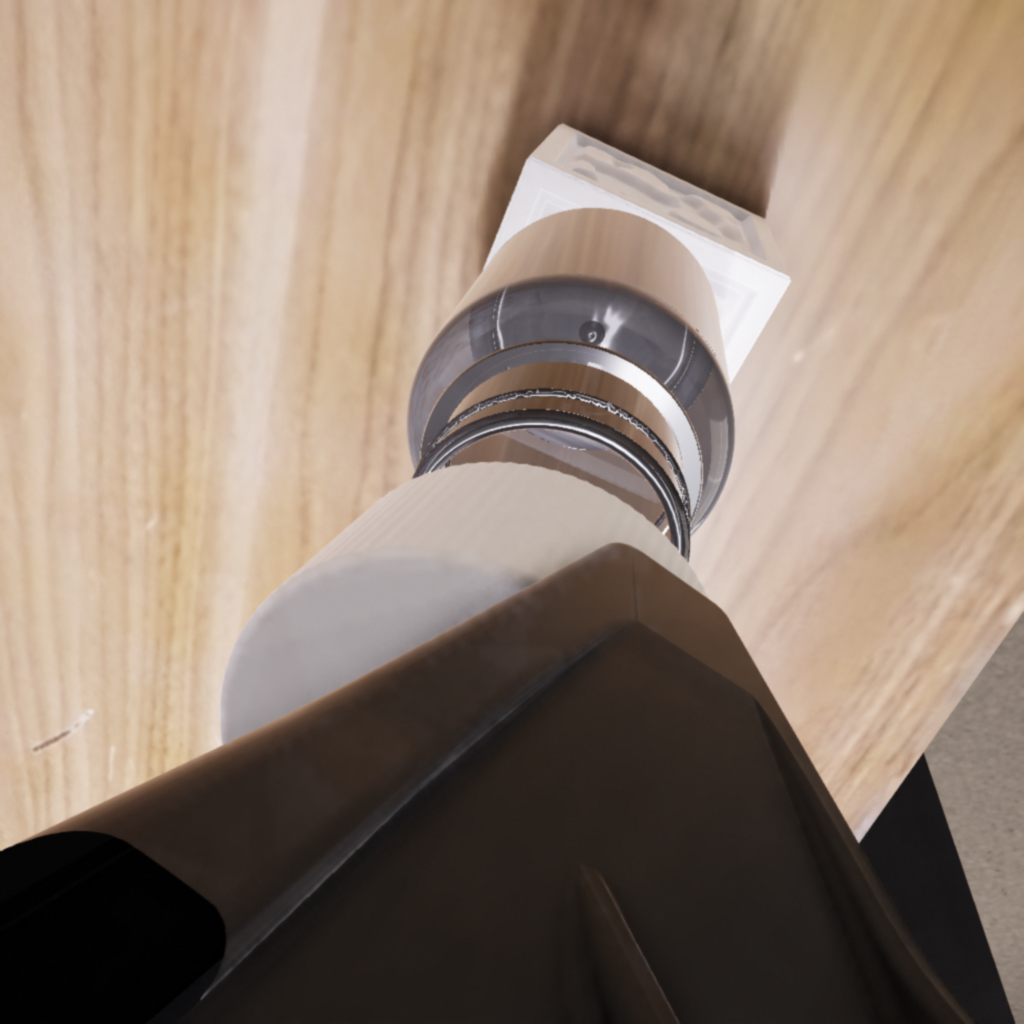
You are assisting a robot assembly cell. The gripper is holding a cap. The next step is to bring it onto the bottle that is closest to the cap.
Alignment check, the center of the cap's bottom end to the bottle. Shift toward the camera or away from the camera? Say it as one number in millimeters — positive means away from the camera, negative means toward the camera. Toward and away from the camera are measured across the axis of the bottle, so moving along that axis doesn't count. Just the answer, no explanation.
+2.5

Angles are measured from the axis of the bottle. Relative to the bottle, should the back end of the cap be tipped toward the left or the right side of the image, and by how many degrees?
Toward the right side, 9 degrees

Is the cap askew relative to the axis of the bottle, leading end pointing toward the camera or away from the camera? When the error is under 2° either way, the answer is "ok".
Away

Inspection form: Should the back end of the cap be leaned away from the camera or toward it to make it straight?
The back end should be leaned 6° away from the camera.
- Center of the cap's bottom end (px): (514, 658)
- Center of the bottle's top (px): (541, 548)
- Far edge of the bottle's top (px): (514, 661)
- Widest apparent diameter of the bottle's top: 295 px
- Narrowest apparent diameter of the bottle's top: 249 px
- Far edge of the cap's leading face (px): (474, 811)
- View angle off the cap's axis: 35°
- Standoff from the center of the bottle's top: 22.9 mm
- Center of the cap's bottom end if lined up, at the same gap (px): (510, 679)
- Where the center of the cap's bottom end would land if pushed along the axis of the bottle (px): (544, 530)
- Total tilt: 10°
